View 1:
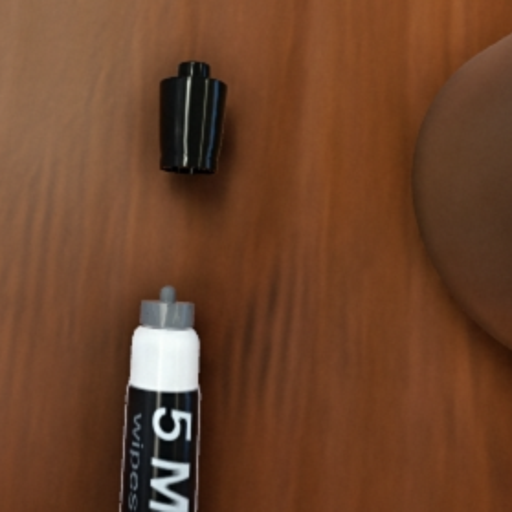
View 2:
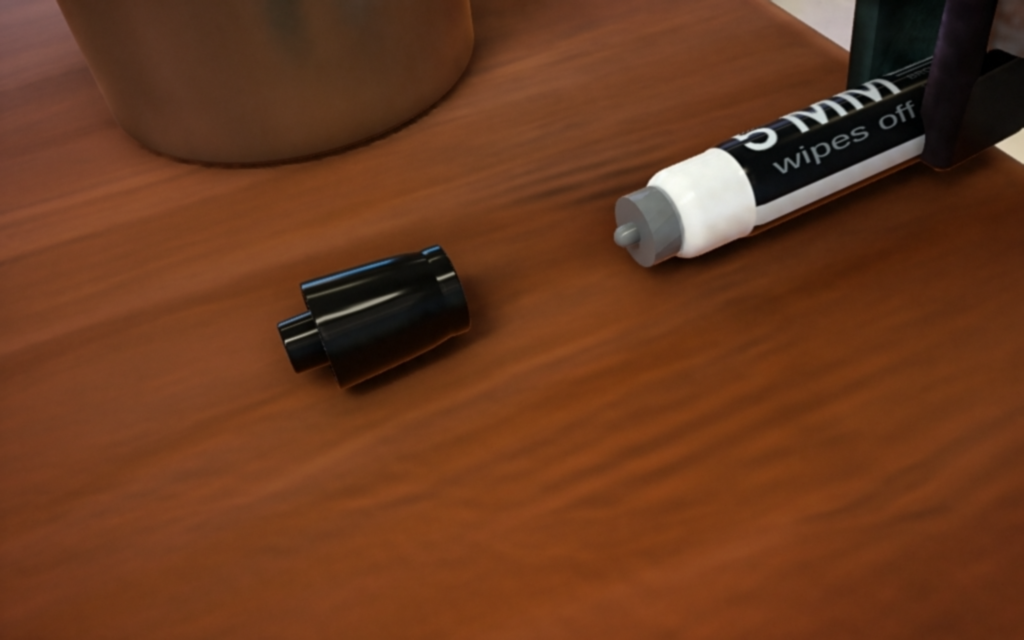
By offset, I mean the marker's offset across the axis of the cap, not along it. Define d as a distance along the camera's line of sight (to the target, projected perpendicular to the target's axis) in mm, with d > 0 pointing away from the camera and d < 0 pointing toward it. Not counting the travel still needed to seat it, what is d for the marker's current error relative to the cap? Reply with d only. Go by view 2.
-2.3

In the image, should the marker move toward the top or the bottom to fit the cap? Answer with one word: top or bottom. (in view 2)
top

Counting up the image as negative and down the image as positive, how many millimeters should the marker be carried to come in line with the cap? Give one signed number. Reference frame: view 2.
-2.3 mm

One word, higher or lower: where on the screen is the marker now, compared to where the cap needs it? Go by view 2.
lower

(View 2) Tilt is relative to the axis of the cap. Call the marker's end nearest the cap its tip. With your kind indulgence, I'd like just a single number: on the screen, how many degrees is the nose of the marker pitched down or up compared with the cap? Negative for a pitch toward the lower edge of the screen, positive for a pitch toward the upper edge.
-2°
